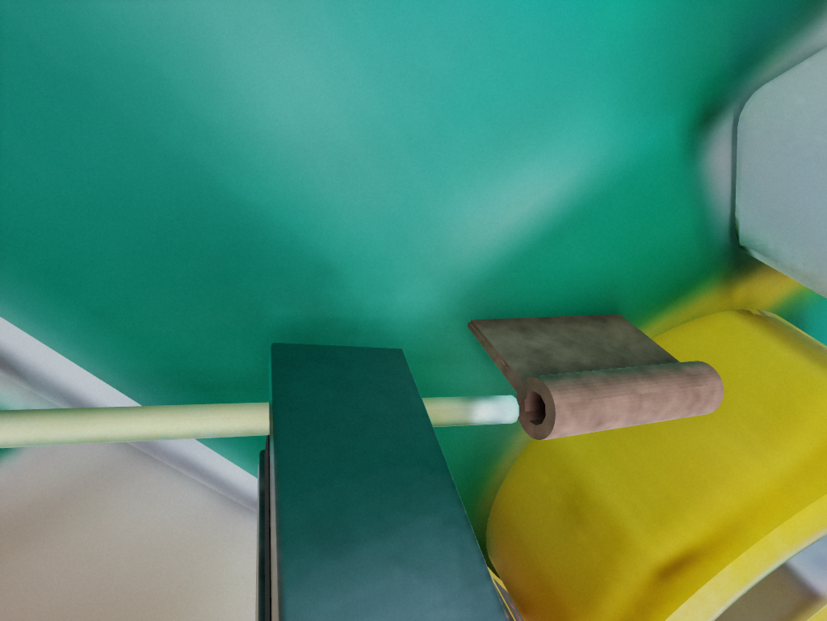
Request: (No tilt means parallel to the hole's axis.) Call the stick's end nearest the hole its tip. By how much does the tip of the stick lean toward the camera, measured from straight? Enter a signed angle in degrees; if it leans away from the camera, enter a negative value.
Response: 5°
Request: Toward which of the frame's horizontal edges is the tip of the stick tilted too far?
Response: Toward the bottom edge
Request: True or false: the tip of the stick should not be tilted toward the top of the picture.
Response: False
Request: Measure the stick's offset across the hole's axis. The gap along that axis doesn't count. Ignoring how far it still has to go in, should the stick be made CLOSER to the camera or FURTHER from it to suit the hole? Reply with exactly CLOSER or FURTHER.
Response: CLOSER
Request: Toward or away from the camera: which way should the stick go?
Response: Toward the camera
